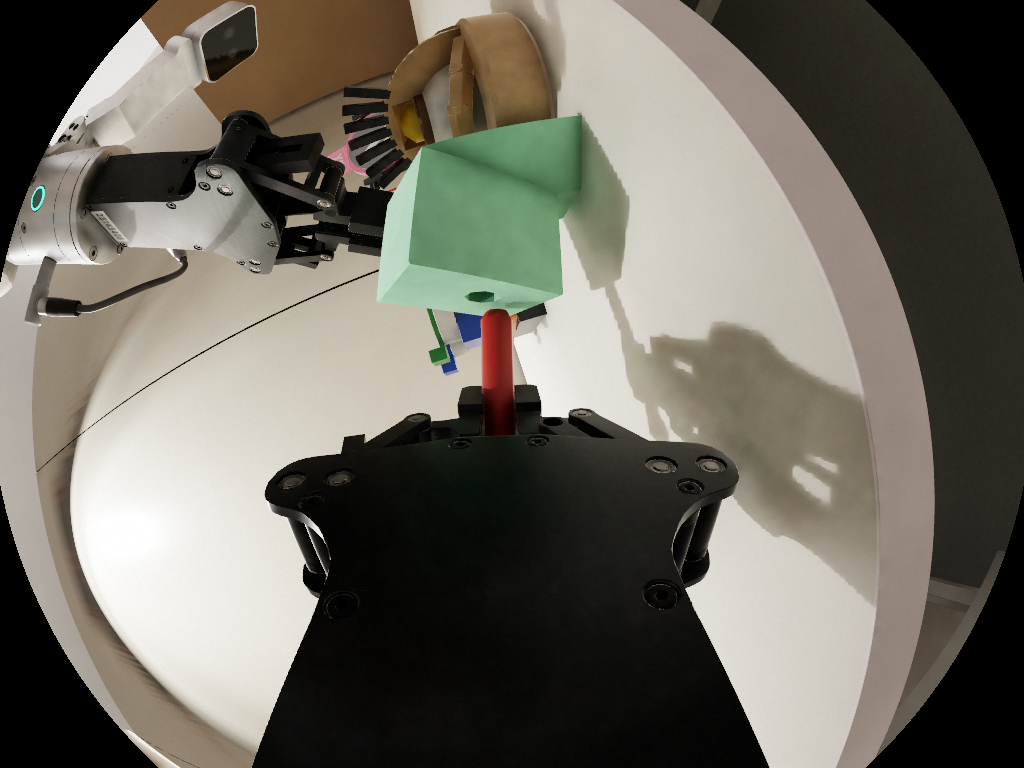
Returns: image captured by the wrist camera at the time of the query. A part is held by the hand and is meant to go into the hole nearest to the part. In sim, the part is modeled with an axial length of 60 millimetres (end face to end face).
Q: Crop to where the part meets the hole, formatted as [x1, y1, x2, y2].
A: [400, 270, 580, 450]
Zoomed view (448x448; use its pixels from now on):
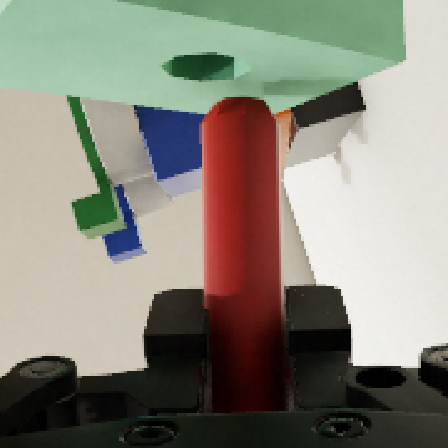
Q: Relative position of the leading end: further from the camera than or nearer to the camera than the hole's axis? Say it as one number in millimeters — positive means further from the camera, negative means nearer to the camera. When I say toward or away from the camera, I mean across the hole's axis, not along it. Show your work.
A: Leading end at (240, 103), hole at (206, 67)
Gap along the axis ≈ 2.2 mm
Pushed straight in, it lands at (240, 88)
Its miss has a component of 20.5 px further from the camera
Scale that way ≈ 2.29 px/mm
Offset = 20.5 / 2.29 = 9.0 mm
=> 9.0
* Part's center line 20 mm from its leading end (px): (243, 248)
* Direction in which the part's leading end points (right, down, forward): [-0.03, -1.00, 0.10]
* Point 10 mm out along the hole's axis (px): (205, 143)
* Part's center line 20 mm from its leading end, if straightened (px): (240, 248)
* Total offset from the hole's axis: 10.0 mm
